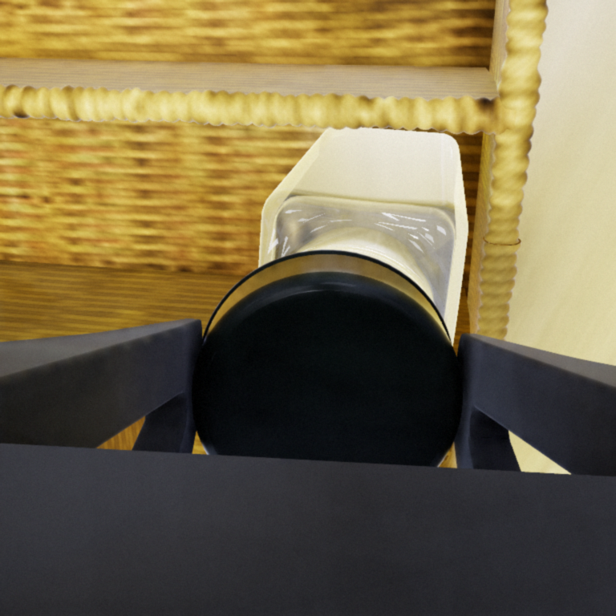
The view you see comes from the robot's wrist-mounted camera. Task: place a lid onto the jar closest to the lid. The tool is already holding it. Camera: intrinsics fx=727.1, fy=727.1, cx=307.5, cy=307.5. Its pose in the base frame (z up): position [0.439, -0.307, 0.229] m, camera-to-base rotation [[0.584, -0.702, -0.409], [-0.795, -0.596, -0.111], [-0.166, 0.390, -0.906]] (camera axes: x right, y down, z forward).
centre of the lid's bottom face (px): (325, 371)
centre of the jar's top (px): (345, 338)
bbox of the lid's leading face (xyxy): [199, 249, 453, 480]
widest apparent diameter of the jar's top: 208 px
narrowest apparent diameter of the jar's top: 184 px
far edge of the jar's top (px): (320, 422)
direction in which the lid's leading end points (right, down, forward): [0.01, -0.33, 0.94]
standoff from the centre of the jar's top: 9.9 mm
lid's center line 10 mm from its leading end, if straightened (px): (316, 401)
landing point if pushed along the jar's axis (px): (333, 346)
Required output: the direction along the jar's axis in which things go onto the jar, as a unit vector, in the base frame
[0.00, 0.00, -1.00]
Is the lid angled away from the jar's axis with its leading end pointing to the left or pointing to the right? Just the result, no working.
left
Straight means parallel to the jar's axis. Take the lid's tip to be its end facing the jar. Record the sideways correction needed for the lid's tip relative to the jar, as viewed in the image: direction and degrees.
Right, 8°
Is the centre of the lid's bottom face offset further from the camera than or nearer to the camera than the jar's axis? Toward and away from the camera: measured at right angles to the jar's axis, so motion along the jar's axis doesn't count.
further
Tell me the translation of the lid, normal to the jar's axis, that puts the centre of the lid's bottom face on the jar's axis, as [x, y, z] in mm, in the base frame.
[2.7, -0.6, 0.0]
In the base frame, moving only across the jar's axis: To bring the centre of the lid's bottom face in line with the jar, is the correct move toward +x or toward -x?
+x
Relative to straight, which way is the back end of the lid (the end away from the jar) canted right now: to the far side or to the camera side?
Camera side
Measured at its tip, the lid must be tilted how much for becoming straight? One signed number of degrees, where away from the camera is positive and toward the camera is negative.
-6°
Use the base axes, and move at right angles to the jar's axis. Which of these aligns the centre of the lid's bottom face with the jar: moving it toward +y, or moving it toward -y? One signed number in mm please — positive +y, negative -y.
-0.6
